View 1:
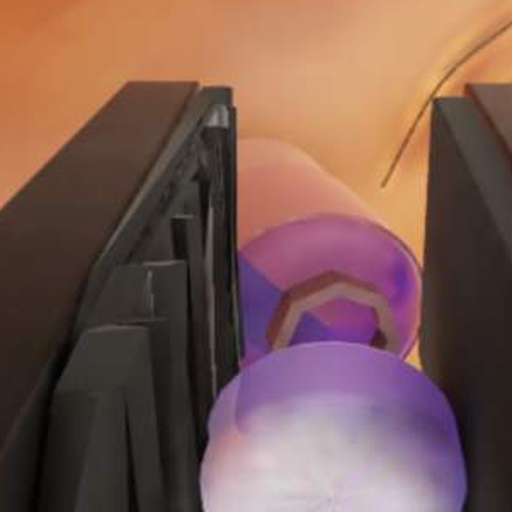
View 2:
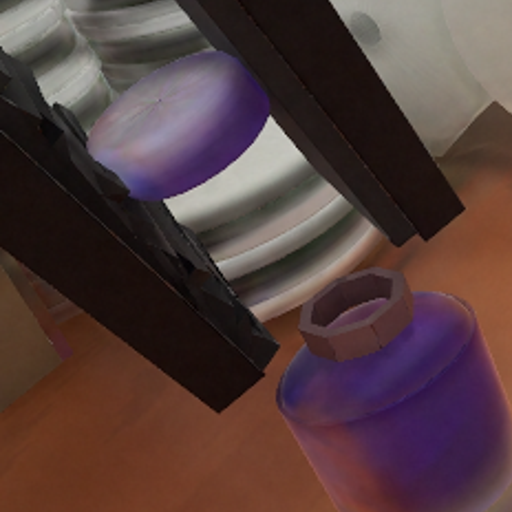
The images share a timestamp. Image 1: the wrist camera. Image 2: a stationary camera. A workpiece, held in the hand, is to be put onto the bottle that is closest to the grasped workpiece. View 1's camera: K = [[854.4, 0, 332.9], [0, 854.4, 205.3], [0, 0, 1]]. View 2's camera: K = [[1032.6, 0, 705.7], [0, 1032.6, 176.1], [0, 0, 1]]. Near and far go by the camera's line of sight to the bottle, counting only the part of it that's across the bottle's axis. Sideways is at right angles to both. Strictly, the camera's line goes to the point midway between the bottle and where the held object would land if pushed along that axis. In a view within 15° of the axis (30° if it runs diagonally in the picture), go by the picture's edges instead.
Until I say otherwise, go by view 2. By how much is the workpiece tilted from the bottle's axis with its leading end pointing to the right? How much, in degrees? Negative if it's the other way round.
12
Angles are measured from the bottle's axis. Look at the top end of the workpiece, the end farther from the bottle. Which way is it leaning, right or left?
Left
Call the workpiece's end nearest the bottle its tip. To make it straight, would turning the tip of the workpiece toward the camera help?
Yes
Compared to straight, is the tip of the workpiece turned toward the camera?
No
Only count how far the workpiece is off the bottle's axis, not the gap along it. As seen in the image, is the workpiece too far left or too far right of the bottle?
Too far left
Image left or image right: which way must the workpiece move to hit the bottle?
Image right
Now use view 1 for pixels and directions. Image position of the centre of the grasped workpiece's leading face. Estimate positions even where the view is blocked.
(332, 429)
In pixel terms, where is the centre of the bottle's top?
(338, 345)
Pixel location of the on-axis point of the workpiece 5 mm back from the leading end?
(333, 476)
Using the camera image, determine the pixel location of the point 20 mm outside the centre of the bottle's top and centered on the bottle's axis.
(400, 449)
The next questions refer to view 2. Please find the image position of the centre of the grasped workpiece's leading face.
(201, 146)
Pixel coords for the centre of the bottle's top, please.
(352, 300)
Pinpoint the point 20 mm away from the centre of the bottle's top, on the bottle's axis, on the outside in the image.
(285, 161)
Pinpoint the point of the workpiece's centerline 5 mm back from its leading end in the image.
(172, 114)
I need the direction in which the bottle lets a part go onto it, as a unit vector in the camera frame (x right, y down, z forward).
[0.20, 0.84, 0.50]
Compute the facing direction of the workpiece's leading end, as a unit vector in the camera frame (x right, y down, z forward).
[0.30, 0.67, 0.68]
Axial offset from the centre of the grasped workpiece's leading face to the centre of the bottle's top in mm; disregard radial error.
23.8 mm
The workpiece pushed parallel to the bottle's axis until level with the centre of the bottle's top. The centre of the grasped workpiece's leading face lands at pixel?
(288, 312)
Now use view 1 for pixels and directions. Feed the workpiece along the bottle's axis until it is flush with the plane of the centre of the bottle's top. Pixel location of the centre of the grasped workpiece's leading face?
(274, 306)
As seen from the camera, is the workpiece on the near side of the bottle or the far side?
near
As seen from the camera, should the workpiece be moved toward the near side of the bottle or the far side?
far
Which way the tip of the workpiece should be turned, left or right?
It should be turned to the left.
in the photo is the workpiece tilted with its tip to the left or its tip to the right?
right
